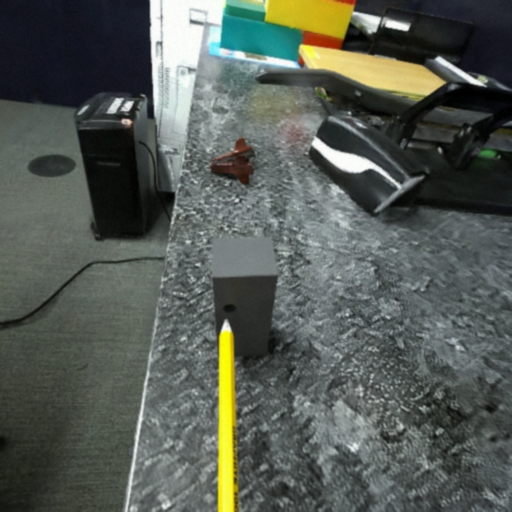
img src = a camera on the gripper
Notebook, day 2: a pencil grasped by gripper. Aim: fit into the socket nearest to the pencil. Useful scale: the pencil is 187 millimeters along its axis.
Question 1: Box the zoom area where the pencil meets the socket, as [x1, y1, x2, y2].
[200, 260, 300, 360]
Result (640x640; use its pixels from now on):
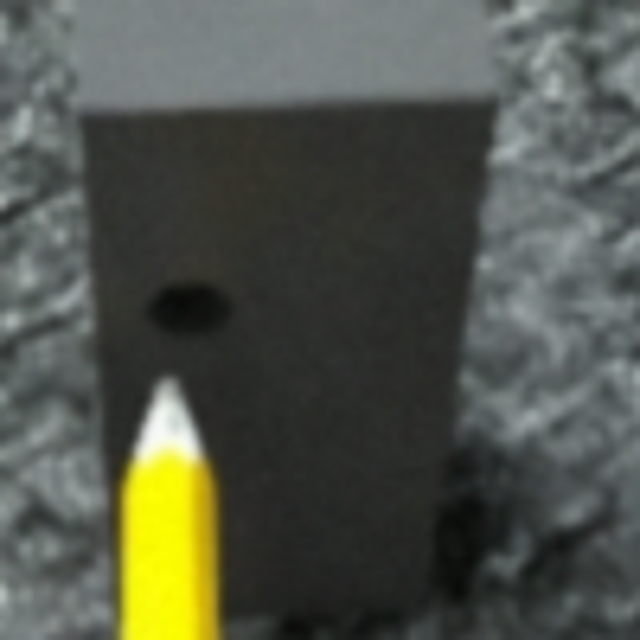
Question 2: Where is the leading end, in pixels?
[168, 382]
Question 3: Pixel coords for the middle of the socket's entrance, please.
[190, 310]
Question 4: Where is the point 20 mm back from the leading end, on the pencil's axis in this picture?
[170, 570]
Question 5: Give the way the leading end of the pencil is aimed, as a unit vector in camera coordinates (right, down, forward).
[-0.08, -0.64, 0.76]
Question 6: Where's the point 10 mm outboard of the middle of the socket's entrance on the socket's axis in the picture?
[193, 403]
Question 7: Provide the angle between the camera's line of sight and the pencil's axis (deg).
51°
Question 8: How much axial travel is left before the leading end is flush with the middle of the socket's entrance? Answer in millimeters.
5 mm
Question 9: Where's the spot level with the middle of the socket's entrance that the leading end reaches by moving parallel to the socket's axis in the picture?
[167, 338]
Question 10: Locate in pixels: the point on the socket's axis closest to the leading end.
[191, 354]
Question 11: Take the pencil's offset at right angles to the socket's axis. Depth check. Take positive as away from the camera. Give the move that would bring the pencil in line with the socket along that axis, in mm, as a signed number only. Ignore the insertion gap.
-4
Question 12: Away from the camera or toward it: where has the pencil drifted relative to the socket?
Away from it
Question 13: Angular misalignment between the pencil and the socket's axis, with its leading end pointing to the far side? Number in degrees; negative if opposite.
5
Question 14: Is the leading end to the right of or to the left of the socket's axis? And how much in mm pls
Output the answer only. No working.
Left, 2 mm
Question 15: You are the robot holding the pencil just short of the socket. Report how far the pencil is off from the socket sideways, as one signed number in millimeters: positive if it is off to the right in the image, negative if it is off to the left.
-2 mm
